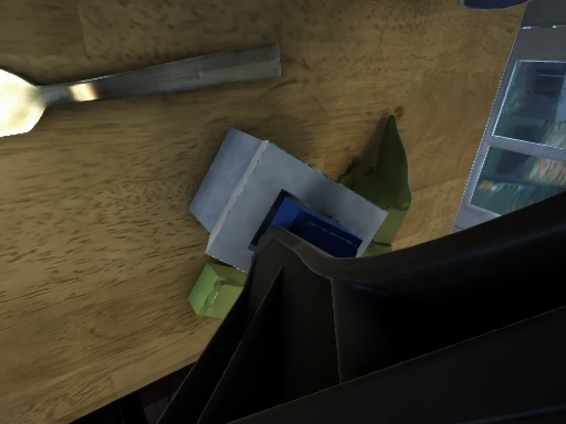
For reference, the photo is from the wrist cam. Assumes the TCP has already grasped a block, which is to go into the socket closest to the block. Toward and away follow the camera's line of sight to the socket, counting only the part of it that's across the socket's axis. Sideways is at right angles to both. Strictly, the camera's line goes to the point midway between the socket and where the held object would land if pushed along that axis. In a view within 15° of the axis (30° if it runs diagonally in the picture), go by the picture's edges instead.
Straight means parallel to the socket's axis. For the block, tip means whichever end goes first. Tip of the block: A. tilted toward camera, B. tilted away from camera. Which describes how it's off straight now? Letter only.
A
